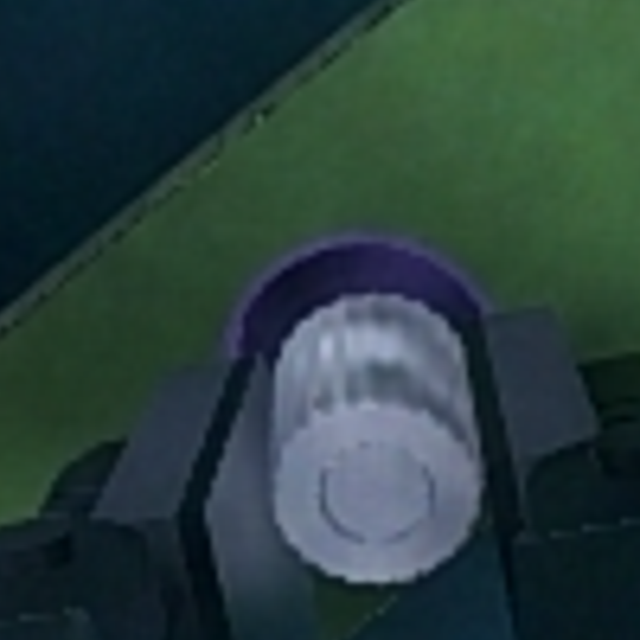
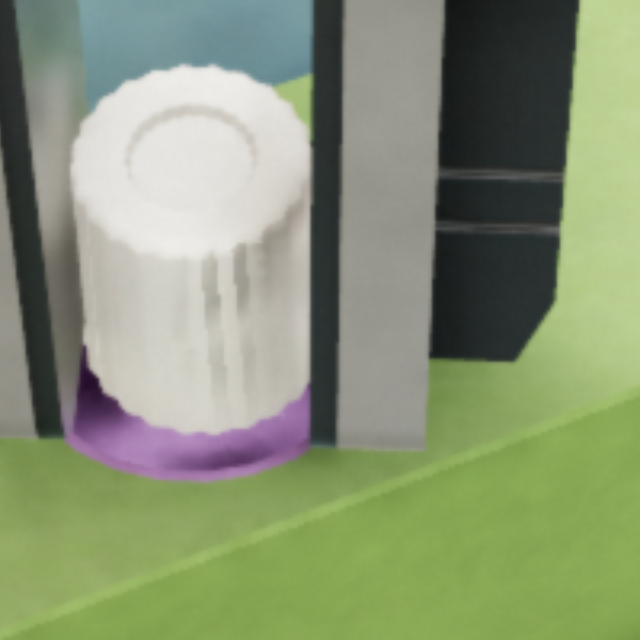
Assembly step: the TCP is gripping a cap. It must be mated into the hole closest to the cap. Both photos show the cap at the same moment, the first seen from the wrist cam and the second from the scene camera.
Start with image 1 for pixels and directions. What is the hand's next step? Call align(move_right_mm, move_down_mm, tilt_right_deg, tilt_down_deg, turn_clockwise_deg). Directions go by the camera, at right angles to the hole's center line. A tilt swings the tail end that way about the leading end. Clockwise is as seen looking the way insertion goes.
align(-0.8, -0.3, 0, -10, 0)

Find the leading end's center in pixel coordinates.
(375, 385)

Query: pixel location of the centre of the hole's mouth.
(364, 376)

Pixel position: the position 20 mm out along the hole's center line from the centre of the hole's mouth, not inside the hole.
(361, 449)

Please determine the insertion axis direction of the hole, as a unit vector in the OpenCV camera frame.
[-0.06, -0.05, 1.00]

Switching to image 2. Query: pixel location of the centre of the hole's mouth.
(195, 351)

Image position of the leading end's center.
(206, 335)

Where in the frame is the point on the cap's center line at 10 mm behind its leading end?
(198, 238)

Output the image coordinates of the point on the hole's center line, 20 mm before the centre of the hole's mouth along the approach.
(189, 108)

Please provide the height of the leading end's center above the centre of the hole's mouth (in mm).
2

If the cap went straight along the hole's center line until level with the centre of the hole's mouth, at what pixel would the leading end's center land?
(207, 356)

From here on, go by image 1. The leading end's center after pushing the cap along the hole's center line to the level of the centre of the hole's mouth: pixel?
(375, 379)

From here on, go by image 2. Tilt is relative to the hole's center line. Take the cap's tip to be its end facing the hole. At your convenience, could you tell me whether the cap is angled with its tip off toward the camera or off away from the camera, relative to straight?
Away

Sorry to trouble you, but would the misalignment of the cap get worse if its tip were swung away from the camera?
Yes
